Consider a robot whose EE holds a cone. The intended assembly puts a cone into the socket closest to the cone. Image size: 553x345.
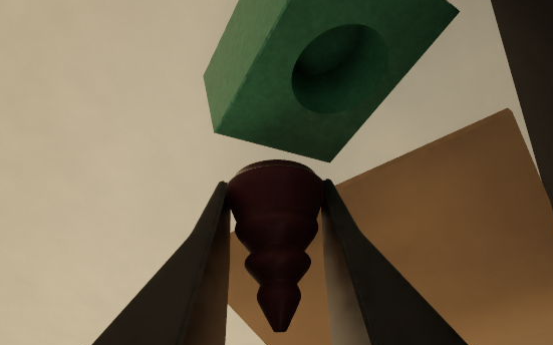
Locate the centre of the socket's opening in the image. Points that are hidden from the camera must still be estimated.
(340, 73)
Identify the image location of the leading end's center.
(275, 177)
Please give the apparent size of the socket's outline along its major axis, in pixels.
106 px
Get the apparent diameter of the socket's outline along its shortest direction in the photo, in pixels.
79 px
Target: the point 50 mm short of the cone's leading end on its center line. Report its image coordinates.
(279, 327)
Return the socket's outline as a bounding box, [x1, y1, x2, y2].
[291, 24, 388, 113]
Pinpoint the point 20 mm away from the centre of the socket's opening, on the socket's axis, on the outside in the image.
(361, 109)
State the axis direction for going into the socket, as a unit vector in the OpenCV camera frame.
[-0.25, -0.75, 0.61]
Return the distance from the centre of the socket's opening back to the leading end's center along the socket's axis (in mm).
20.2 mm
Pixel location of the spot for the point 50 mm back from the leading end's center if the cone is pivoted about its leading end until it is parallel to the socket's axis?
(316, 312)
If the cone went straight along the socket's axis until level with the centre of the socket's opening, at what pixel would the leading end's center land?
(263, 139)
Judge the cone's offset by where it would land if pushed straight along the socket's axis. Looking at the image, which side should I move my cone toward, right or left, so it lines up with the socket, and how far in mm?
Right, 35.6 mm
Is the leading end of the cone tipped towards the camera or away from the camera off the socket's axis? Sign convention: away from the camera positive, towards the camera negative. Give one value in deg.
-8
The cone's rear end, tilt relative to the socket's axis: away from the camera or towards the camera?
Away
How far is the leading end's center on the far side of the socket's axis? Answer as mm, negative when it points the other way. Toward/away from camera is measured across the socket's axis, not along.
13.7
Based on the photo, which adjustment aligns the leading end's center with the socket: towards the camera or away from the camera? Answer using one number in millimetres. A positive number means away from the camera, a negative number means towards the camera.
-13.7
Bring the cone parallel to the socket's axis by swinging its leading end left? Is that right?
Yes
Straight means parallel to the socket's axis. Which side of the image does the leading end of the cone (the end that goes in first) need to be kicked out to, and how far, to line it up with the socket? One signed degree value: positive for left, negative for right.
15°
